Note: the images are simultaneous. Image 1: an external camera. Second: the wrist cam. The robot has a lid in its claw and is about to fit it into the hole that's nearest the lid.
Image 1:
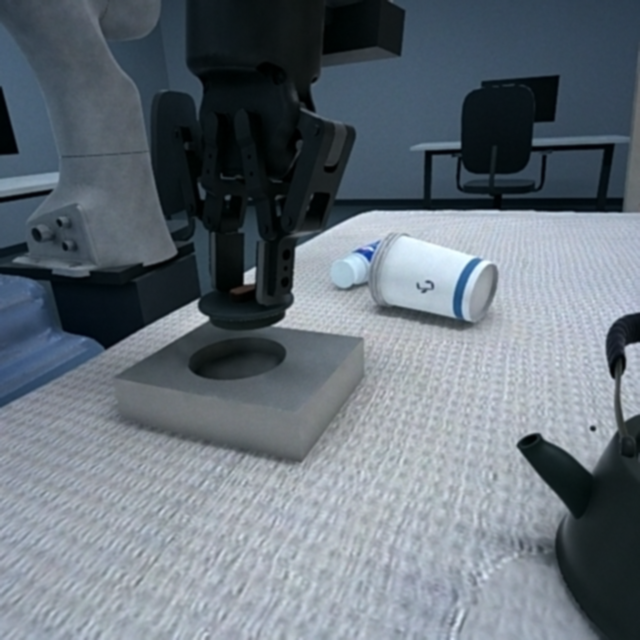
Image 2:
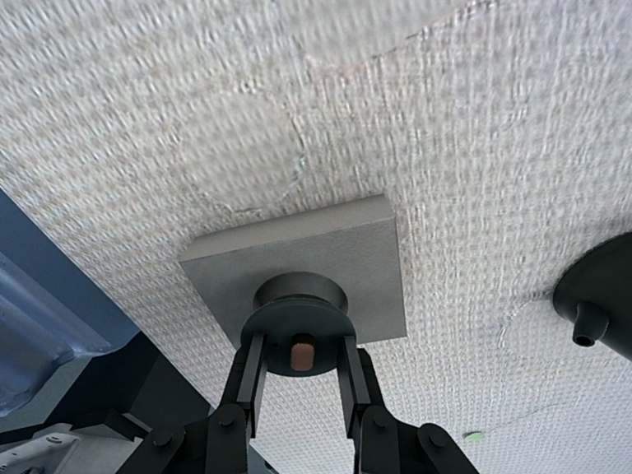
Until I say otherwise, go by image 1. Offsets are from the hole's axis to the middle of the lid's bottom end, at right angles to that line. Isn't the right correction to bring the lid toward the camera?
Yes
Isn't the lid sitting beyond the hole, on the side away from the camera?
Yes
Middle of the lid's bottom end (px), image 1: [247, 316]
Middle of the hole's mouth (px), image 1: [237, 356]
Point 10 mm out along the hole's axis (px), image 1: [236, 342]
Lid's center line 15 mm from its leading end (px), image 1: [245, 294]
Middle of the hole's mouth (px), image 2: [300, 308]
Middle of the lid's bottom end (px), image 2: [299, 325]
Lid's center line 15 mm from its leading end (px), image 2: [298, 348]
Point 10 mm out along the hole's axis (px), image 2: [300, 320]
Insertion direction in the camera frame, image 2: [-0.01, -0.54, 0.84]
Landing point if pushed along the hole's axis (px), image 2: [300, 294]
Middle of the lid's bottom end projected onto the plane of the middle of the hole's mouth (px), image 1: [251, 350]
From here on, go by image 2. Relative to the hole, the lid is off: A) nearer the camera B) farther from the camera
A
